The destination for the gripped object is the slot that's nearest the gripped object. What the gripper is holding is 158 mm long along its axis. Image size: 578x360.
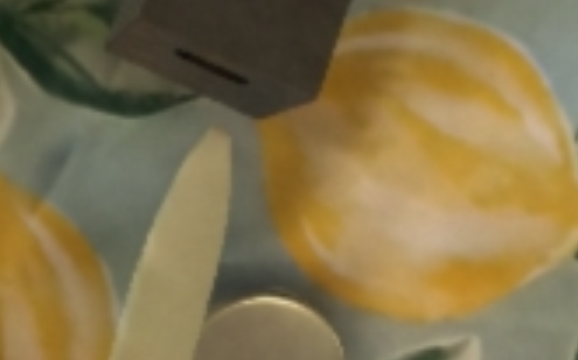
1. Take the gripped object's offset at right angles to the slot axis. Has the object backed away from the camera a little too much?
Yes
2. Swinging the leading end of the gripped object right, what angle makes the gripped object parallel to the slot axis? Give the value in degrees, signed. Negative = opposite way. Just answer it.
2.8
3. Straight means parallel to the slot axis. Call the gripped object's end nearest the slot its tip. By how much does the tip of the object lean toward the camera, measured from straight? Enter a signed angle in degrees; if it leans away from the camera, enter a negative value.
-9.0°
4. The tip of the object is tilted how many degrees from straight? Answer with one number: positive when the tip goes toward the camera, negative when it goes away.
-9.0°
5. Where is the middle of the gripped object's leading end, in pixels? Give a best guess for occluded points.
(220, 126)
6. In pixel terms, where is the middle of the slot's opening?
(211, 67)
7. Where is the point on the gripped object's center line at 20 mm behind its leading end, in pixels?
(186, 240)
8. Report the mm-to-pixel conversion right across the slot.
6.3
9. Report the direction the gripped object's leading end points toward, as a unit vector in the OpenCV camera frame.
[0.28, -0.91, 0.31]
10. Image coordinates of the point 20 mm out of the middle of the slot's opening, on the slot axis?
(168, 183)
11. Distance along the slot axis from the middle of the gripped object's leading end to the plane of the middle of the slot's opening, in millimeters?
8 mm
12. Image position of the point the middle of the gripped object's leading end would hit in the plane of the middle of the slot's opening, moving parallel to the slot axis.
(235, 83)
